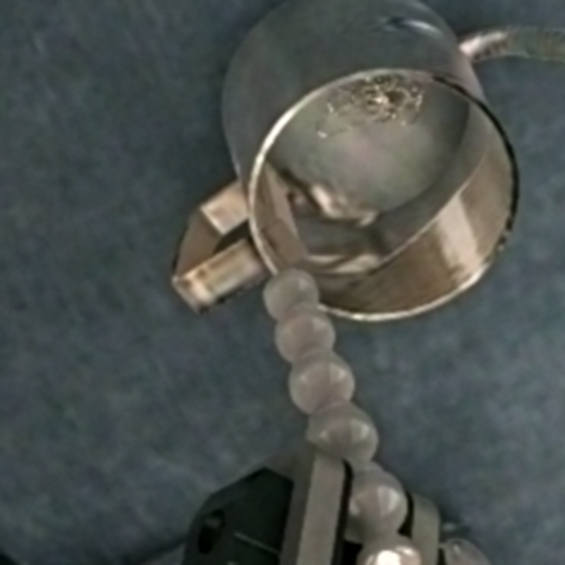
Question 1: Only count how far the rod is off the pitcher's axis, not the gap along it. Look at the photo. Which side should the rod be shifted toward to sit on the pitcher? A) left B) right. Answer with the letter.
B
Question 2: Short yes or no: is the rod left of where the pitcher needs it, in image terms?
Yes
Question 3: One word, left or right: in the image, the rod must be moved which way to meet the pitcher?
right
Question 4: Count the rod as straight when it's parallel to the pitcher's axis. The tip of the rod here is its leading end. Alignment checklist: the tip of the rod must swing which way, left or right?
right
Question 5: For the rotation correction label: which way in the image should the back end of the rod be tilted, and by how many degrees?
Left, 6.3°
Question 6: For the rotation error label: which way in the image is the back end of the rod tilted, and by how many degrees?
Right, 6.3°
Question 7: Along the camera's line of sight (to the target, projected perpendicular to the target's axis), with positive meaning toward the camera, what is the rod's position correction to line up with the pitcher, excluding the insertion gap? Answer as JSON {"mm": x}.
{"mm": 1.6}
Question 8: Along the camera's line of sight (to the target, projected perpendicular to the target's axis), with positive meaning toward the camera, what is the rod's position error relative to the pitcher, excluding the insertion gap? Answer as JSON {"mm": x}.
{"mm": -1.6}
